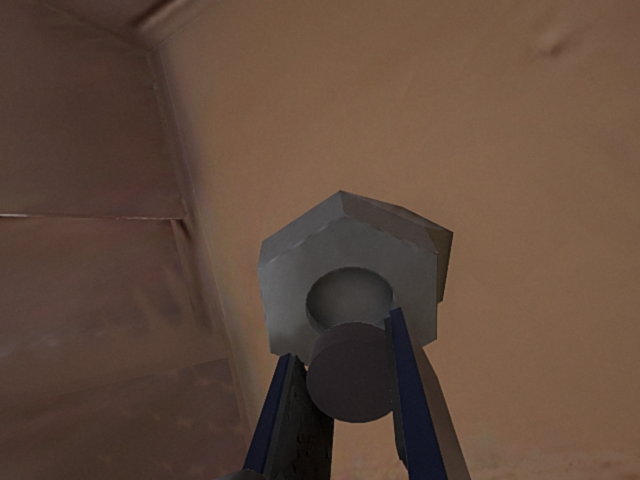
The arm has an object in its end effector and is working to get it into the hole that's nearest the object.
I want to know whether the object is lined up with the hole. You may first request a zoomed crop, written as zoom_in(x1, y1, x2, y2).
zoom_in(260, 210, 470, 420)
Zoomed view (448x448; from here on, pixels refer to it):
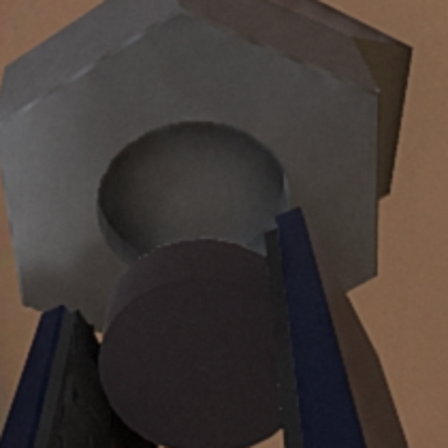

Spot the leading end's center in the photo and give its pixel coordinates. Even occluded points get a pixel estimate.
[204, 323]

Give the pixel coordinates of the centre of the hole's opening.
[193, 206]

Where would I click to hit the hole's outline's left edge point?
[96, 218]

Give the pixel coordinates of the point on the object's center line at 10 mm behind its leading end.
[203, 367]

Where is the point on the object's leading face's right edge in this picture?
[304, 315]

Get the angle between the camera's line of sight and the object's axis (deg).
35 degrees

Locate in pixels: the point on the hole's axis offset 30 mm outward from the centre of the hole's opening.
[209, 324]

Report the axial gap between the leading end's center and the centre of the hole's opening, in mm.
29.7 mm

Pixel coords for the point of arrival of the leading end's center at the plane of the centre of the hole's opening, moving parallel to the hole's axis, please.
[189, 206]

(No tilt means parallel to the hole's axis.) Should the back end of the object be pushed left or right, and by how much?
Right, 5°

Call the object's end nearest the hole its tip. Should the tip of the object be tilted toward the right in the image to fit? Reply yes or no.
no

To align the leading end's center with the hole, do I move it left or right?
right

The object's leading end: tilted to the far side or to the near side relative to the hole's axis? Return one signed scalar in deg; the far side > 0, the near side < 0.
5
